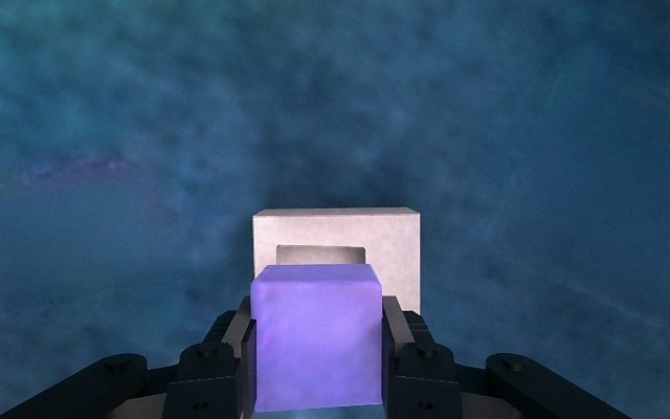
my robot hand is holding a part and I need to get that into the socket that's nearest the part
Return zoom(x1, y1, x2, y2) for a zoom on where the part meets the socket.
zoom(180, 189, 410, 419)
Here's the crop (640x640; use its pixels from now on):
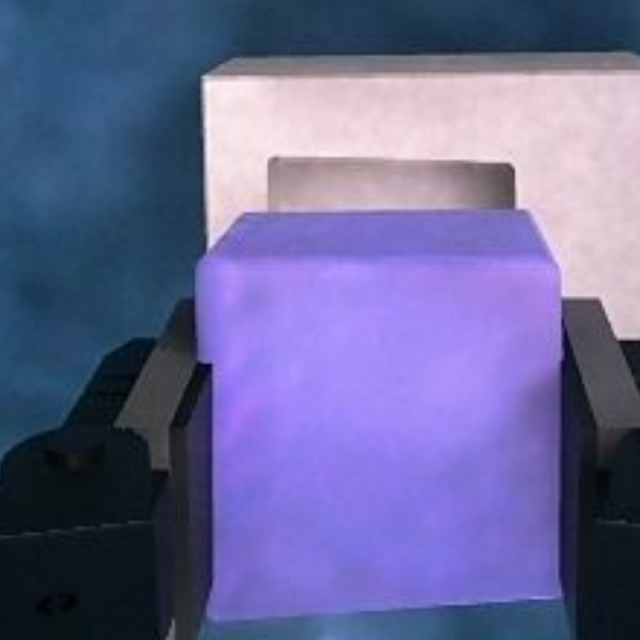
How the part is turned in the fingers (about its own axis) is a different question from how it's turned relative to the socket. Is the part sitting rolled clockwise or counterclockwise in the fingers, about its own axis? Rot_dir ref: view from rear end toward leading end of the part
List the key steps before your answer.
Across its leading end, its midline runs from (241, 352) to (539, 337)
Square in the fingers, that would run from (240, 345) to (540, 345)
So it's rolled about 3° counterclockwise
Answer: Counterclockwise
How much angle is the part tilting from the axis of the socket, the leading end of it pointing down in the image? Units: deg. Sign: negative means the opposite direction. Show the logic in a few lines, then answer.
Leading end at (390, 345)
30 mm back along its center line: (386, 422)
If it were straight, that would be at (384, 431)
The difference has a component of 9.0 px up in the image
At about 9.34 px/mm, that's 9.0 / 9.34 = 1.0 mm
Its rear end leans asin(1.0 / 30) = 2° that way, so its leading end points down in the image
Answer: 2
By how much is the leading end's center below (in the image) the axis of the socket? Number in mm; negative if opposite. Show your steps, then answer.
Leading end at (390, 345), socket at (392, 275)
Gap along the axis ≈ 57.9 mm
Pushed straight in, it lands at (398, 243)
Its miss has a component of 32.0 px up in the image
Scale that way ≈ 5.76 px/mm
Offset = 32.0 / 5.76 = 5.6 mm
Answer: -5.6
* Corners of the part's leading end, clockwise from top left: (233, 212), (534, 197), (546, 477), (248, 492)
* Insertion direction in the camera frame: [-0.01, -0.08, 1.00]
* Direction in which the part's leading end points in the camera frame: [-0.01, -0.05, 1.00]
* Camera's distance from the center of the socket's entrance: 22.9 cm
